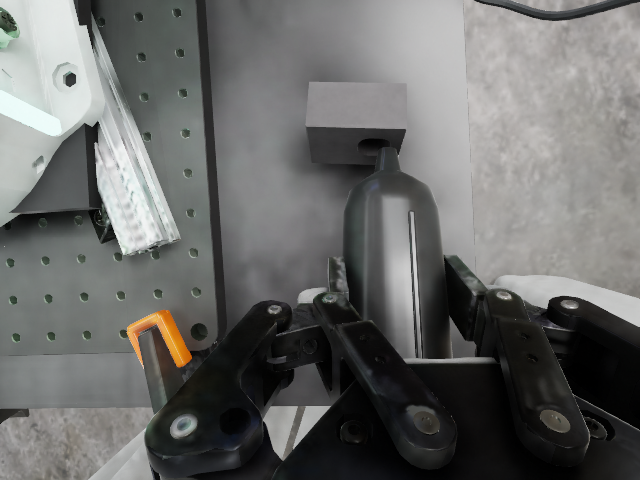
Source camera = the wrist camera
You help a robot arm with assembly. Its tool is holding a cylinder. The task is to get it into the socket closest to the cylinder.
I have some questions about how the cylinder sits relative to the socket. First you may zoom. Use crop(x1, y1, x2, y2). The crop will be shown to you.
crop(310, 110, 460, 260)
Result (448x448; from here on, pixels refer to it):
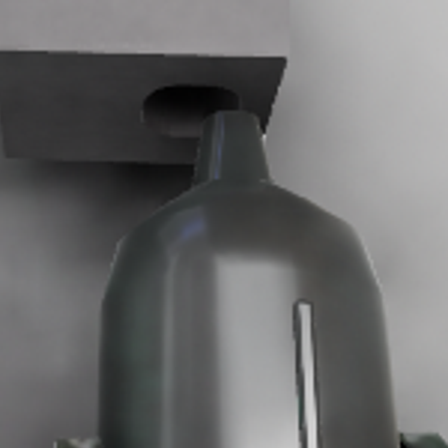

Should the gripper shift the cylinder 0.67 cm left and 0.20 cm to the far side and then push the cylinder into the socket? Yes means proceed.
Yes. It's already straight, so go ahead.
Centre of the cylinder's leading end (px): [229, 124]
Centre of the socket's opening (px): [191, 112]
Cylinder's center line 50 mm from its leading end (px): [238, 398]
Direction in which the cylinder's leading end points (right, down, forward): [0.03, -0.96, 0.29]
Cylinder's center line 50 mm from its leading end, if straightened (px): [227, 398]
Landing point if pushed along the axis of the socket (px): [229, 104]
